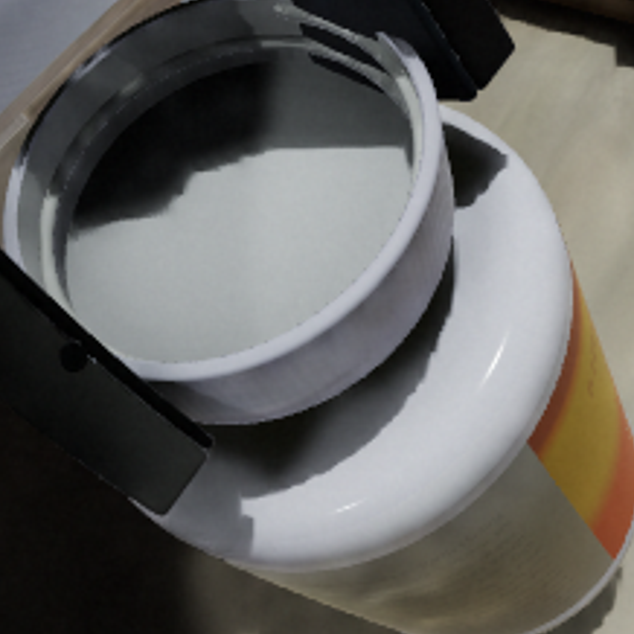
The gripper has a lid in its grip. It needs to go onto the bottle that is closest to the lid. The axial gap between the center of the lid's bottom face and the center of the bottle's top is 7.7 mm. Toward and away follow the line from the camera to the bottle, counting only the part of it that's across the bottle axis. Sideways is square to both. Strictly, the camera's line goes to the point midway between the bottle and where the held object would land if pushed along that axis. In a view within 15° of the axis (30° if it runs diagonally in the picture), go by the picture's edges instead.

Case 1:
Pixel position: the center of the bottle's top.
(282, 278)
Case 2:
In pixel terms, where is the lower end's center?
(248, 224)
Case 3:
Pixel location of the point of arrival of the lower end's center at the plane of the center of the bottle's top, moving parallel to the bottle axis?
(283, 268)
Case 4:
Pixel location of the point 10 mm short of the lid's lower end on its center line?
(209, 160)
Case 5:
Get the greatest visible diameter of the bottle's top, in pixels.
503 px
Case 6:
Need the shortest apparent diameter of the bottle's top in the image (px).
396 px
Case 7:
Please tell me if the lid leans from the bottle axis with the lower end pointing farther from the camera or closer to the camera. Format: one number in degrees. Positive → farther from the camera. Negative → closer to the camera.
+9
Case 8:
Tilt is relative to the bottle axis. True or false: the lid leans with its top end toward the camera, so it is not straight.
True
